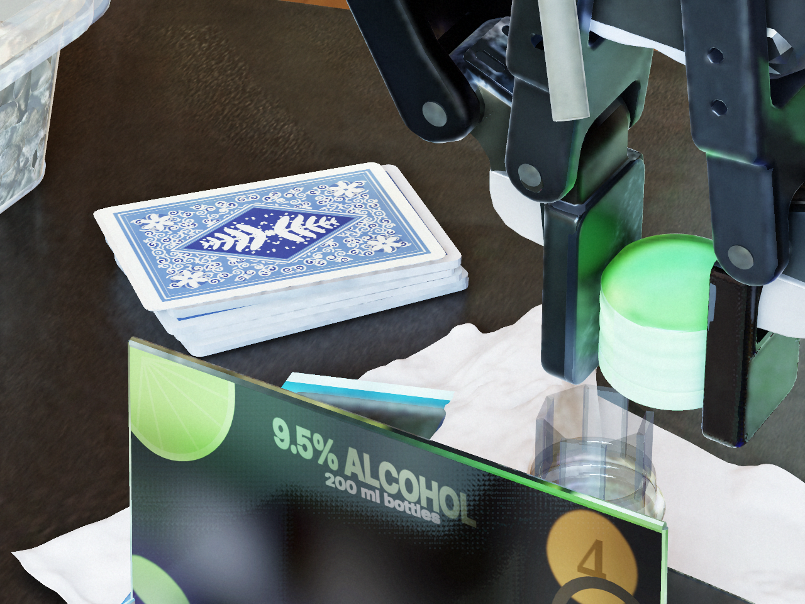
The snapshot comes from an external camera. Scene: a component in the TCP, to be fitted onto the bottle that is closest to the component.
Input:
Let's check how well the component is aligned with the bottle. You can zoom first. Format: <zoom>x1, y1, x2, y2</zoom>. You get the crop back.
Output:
<zoom>425, 150, 805, 530</zoom>
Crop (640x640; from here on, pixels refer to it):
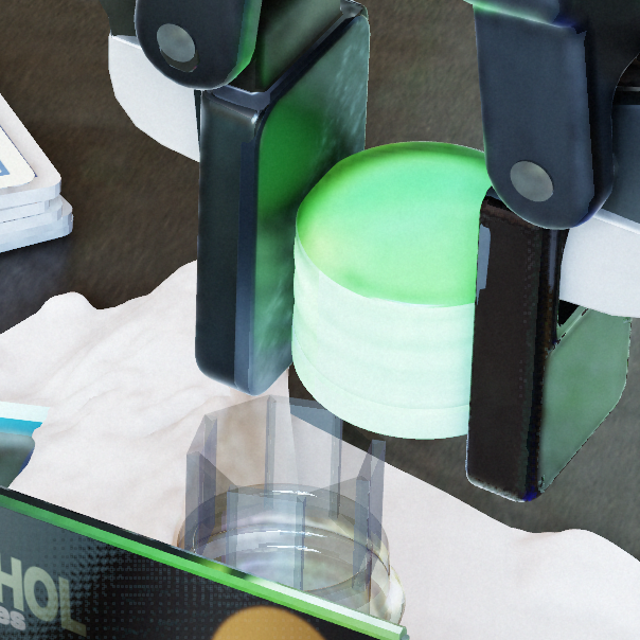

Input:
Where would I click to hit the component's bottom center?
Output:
(420, 353)

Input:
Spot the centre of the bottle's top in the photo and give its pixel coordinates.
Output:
(286, 447)

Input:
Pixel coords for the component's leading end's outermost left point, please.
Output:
(291, 349)

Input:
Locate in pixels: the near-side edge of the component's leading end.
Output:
(418, 441)

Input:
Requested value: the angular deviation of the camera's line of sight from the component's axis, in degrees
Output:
48°

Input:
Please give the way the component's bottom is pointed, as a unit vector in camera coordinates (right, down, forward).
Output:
[0.03, 0.76, 0.65]

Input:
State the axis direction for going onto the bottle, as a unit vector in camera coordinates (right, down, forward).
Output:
[0.01, 0.86, 0.51]

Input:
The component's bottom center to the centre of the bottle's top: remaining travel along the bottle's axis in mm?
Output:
14.1 mm

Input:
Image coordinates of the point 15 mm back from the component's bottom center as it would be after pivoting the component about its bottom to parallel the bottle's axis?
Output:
(426, 224)

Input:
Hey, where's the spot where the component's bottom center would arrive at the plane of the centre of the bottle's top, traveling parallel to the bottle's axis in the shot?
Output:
(414, 471)

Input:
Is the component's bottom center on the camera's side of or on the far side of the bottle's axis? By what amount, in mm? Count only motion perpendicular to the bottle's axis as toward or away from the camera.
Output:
camera's side, 3.4 mm

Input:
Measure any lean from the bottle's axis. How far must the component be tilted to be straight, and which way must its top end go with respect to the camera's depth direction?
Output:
10 degrees, top end away from the camera

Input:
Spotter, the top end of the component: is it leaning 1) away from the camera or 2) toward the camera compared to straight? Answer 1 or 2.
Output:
2
